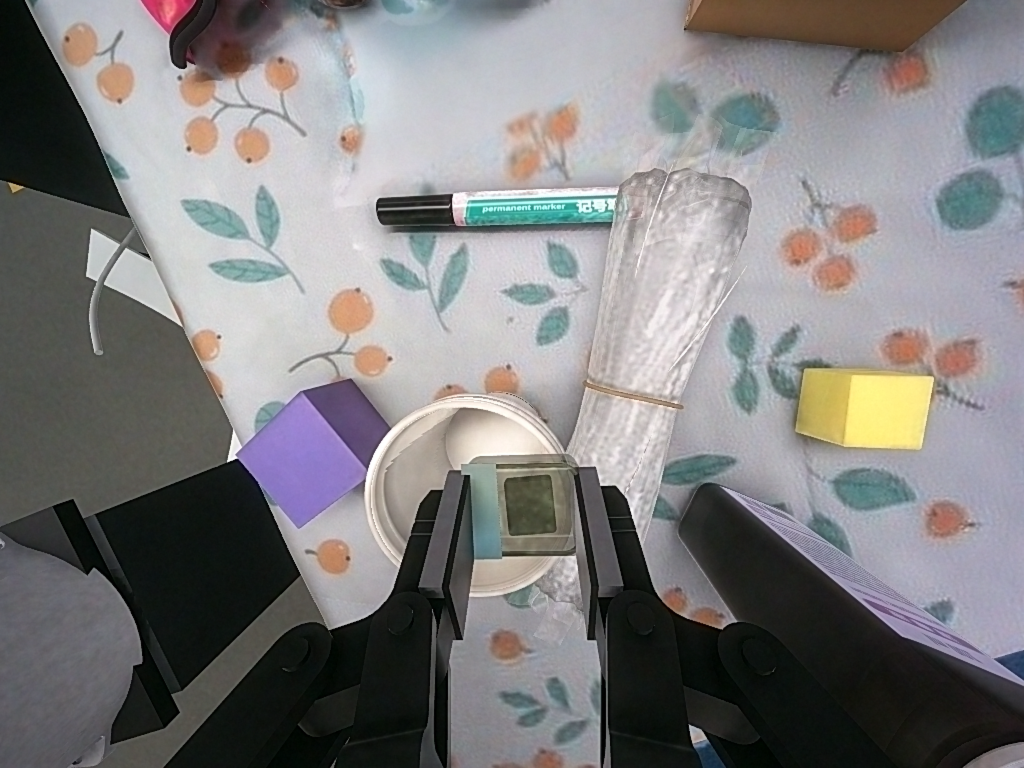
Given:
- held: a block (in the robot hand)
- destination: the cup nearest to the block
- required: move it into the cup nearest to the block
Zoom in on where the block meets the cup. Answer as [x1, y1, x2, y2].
[230, 280, 710, 760]
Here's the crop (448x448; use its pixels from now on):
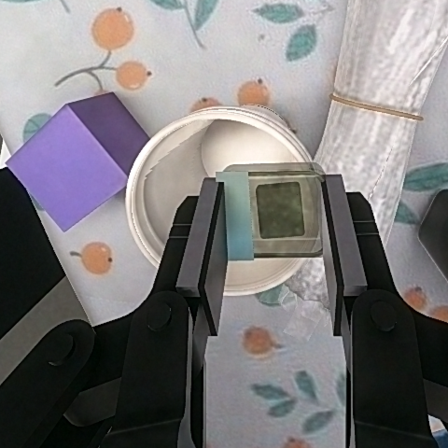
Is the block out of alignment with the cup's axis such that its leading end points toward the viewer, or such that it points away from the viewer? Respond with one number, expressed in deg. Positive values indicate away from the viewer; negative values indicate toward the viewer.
5
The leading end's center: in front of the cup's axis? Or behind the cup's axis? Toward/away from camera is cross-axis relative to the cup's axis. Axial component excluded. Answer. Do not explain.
in front
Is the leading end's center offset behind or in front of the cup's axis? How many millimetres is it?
in front, 14.7 mm
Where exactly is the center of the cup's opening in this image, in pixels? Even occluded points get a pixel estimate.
x=221, y=208
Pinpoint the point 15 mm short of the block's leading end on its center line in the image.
x=273, y=216
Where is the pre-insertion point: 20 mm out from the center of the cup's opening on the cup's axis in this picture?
x=209, y=234
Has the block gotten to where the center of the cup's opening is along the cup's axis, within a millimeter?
no
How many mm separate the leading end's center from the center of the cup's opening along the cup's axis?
12.7 mm
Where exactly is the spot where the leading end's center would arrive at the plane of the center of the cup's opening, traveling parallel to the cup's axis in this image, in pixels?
x=276, y=187
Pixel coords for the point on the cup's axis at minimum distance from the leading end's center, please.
x=214, y=224
